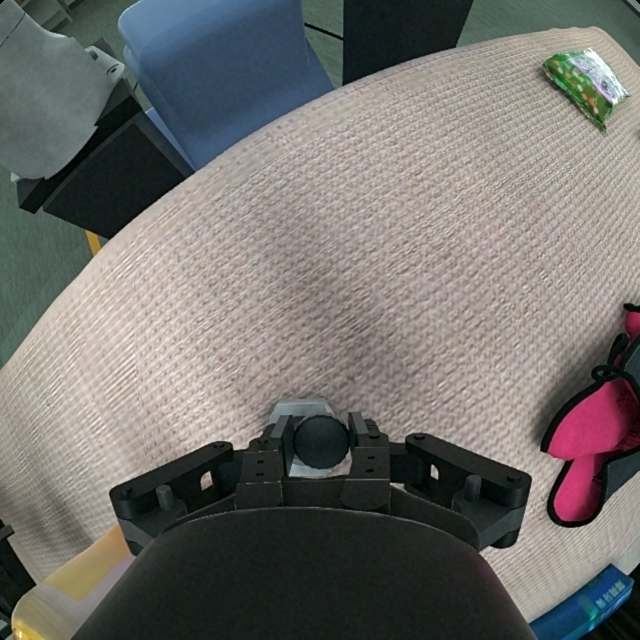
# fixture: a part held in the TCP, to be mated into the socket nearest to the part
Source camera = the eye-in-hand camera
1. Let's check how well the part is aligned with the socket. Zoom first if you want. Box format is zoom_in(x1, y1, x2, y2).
zoom_in(250, 360, 410, 520)
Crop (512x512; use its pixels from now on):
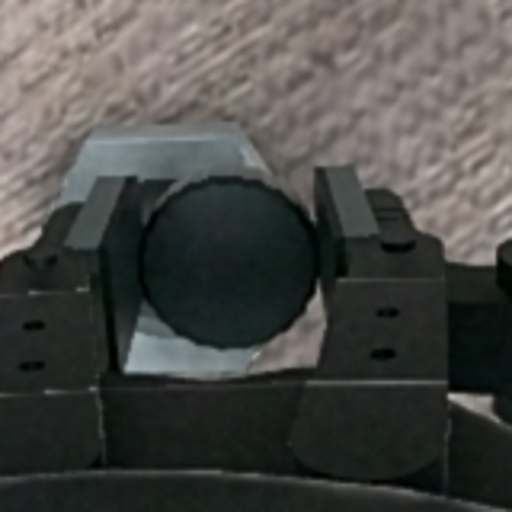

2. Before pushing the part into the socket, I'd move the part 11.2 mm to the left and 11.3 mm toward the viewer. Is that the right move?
No. That move goes the wrong way. Tilt the part's back end 6.9 deg away from the viewer, pivoting on its leading end. Move the part 11.2 mm to the left and 11.3 mm away from the viewer. Then push it straight in.
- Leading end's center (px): (230, 248)
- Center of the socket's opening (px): (167, 261)
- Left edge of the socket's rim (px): (82, 241)
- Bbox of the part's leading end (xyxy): [143, 163, 318, 330]
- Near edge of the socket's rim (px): (184, 180)
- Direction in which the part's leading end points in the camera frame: [0.03, 0.17, 0.99]
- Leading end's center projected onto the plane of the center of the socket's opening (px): (234, 221)
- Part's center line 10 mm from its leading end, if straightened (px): (228, 266)
